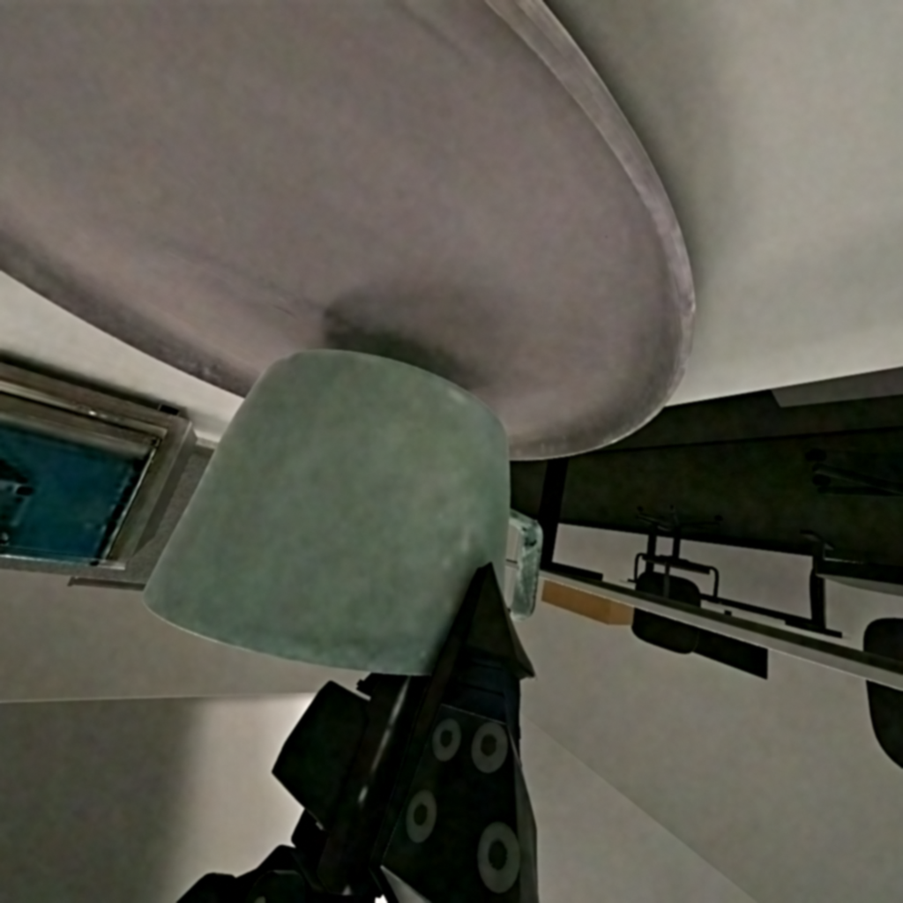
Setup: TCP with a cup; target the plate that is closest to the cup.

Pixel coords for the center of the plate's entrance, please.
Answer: (334, 370)

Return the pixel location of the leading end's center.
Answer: (391, 415)

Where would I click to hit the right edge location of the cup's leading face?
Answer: (490, 448)

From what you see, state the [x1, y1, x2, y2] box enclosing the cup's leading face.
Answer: [273, 346, 503, 454]

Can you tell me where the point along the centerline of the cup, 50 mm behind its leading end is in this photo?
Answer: (362, 520)

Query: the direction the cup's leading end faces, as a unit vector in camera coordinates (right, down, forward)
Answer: [0.20, -0.93, 0.31]

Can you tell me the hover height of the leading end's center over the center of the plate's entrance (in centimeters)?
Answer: 1.23 cm

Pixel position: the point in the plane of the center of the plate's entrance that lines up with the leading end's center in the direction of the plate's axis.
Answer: (398, 391)

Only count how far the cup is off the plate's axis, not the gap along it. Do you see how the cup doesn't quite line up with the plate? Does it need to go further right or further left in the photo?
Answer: It needs to go further left.

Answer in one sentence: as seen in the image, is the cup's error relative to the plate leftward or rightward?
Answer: Its error is rightward.

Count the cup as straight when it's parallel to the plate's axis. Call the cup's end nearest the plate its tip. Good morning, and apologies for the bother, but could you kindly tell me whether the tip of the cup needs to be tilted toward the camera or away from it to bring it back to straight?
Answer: Toward

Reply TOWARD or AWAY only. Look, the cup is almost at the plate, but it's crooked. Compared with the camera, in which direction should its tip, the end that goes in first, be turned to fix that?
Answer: TOWARD
